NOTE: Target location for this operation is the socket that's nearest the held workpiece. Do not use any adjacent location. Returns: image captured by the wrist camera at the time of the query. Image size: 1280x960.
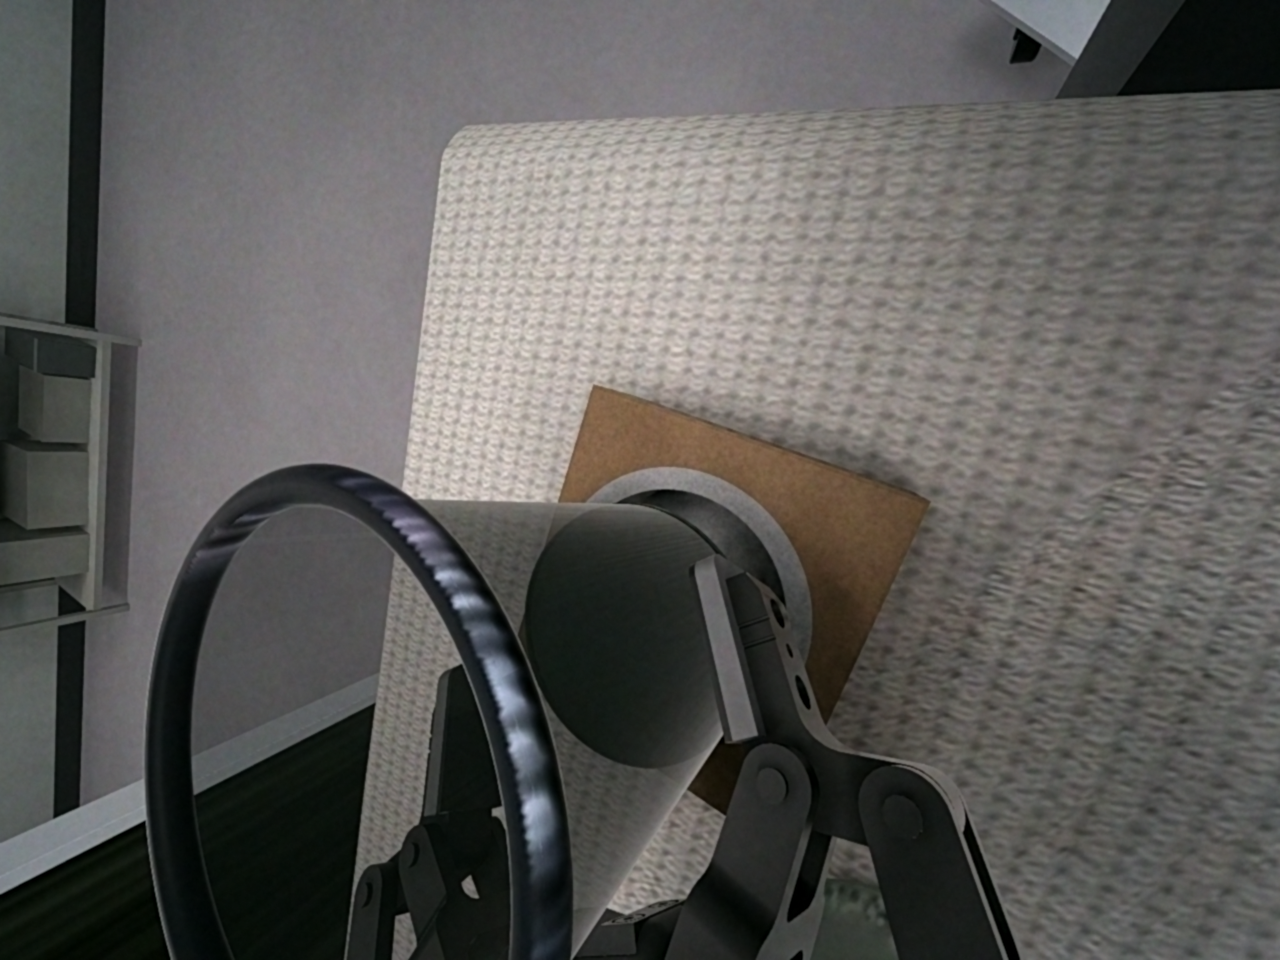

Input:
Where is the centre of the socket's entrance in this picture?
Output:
(667, 602)

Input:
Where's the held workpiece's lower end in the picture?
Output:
(629, 628)

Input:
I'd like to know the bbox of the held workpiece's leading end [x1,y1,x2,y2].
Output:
[532, 503, 755, 762]

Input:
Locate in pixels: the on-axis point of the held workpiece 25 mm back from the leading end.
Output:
(585, 649)

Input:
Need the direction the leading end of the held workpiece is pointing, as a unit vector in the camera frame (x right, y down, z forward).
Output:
[0.46, 0.05, 0.89]

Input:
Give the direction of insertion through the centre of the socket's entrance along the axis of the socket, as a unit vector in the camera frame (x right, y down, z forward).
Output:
[0.42, -0.04, 0.91]

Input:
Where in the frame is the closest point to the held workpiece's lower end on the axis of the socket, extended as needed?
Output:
(640, 624)

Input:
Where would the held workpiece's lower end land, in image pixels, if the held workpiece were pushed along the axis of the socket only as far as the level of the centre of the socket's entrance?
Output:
(658, 606)

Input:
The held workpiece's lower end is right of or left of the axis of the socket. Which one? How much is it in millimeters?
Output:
3.7 mm left

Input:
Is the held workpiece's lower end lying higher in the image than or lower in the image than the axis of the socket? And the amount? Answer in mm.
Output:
2.0 mm lower

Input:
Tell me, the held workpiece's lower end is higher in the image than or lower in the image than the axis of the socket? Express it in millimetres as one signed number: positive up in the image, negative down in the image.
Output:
-2.0

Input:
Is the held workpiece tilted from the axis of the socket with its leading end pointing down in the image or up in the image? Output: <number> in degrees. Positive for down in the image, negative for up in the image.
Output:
5

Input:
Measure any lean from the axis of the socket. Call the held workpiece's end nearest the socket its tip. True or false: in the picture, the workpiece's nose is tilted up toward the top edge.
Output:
False

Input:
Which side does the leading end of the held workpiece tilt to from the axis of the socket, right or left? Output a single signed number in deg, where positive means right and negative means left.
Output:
3

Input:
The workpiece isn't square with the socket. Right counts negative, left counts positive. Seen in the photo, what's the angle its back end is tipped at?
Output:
3°

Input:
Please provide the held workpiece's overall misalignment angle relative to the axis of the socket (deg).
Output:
6
